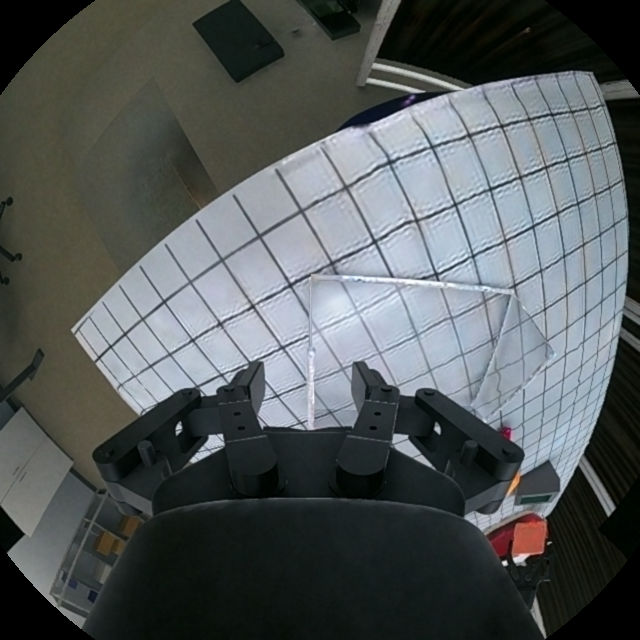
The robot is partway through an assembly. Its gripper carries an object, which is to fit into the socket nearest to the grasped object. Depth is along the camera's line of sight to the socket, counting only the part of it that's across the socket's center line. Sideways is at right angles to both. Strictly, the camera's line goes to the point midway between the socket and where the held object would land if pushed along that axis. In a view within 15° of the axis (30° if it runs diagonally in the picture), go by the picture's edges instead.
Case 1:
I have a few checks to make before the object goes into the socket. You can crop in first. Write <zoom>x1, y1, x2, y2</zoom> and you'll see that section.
<zoom>480, 470, 580, 570</zoom>
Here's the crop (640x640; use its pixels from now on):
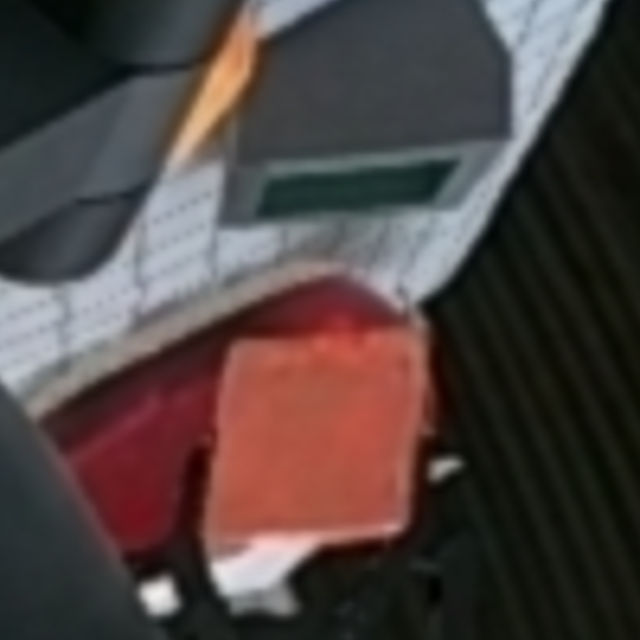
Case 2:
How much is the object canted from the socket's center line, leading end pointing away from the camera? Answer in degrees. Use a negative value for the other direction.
0
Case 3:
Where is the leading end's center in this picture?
(323, 347)
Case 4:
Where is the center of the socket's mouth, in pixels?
(355, 190)
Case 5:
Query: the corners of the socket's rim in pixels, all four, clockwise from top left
(268, 176), (464, 156), (433, 202), (254, 218)
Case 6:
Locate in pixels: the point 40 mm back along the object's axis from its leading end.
(309, 458)
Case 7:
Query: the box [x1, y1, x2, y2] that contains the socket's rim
[254, 156, 464, 218]
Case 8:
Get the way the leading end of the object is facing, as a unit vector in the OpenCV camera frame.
[0.36, -0.65, 0.67]
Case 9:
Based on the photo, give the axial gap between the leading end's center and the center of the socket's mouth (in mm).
55 mm
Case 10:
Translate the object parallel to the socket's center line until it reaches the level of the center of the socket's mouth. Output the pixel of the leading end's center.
(338, 199)
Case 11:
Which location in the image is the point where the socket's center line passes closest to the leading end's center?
(341, 341)
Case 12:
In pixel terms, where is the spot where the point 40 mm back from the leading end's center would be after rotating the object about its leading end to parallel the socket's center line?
(308, 458)
